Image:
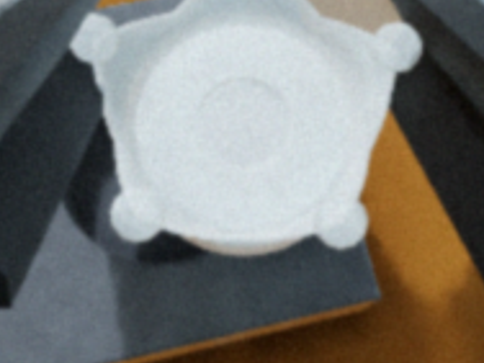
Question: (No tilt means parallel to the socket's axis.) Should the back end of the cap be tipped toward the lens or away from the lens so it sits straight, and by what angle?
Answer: Toward the lens, 1.7°
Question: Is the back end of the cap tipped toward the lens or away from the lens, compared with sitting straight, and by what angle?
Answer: Away from the lens, 1.7°
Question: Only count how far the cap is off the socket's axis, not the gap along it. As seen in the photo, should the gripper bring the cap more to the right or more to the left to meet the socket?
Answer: It should bring it more to the left.
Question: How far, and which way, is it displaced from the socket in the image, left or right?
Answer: 15 mm right
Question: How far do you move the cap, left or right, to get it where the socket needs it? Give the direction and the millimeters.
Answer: 15 mm left
